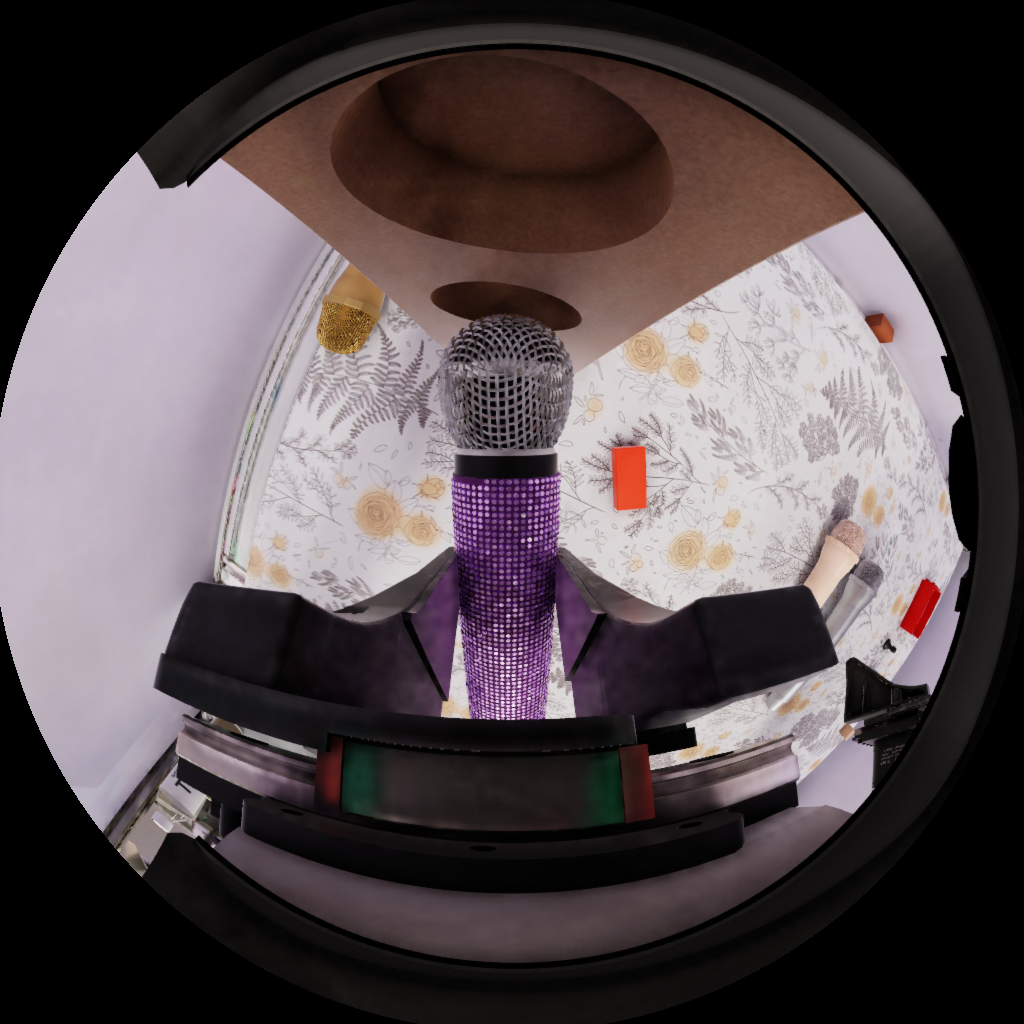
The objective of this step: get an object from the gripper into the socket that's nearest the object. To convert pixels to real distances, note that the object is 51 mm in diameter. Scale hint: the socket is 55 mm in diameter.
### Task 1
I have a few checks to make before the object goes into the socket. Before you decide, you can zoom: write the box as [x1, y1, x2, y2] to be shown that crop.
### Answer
[170, 230, 700, 760]
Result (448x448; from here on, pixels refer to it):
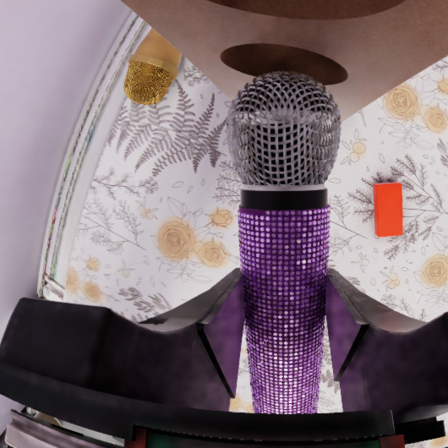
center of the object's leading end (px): [283, 73]
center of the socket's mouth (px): [283, 67]
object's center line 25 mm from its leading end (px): [283, 126]
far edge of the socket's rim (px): [281, 82]
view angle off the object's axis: 72 degrees
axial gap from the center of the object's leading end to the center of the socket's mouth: 1 mm
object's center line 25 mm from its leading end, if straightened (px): [274, 125]
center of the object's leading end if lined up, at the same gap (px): [283, 68]
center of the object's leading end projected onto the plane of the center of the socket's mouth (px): [284, 72]

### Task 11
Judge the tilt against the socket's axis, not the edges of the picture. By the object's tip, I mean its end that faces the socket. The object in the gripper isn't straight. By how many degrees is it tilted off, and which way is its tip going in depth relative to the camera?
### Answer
2°, tip away from the camera

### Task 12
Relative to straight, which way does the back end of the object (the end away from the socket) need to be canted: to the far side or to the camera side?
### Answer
Far side

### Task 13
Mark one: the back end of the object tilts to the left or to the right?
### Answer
right

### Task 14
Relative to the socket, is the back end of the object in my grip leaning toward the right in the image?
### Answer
Yes

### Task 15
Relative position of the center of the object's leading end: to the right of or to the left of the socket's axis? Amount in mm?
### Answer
0 mm

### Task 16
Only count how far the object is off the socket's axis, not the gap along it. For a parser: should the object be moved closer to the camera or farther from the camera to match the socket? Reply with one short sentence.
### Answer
It should be moved closer to the camera.
